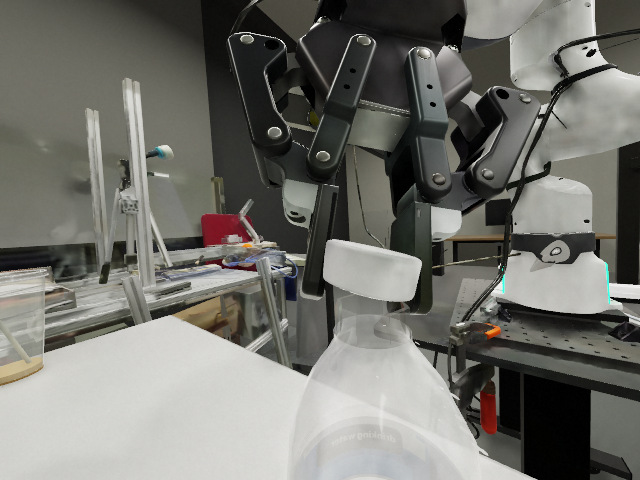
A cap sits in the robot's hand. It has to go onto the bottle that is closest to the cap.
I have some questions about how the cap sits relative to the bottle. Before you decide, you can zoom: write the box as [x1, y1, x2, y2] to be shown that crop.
[270, 220, 440, 390]
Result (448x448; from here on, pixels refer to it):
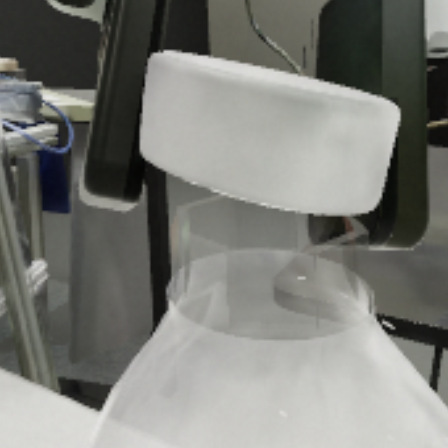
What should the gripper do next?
Swing the cap's upper end 15° to the left, pivoting on its leading end. Move the cap 1.5 mm to the right and 2.1 mm further from the camera. Then guide it straight on.
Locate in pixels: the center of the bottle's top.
[263, 218]
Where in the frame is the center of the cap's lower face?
[248, 171]
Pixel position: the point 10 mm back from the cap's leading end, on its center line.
[266, 90]
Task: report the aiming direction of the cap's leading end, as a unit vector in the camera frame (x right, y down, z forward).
[-0.20, 0.98, 0.07]
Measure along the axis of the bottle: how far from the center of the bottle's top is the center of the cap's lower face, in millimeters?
6.5 mm
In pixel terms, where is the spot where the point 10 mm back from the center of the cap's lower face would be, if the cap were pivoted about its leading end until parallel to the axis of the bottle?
[245, 89]
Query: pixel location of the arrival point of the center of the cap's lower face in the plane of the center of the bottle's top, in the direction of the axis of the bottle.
[251, 223]
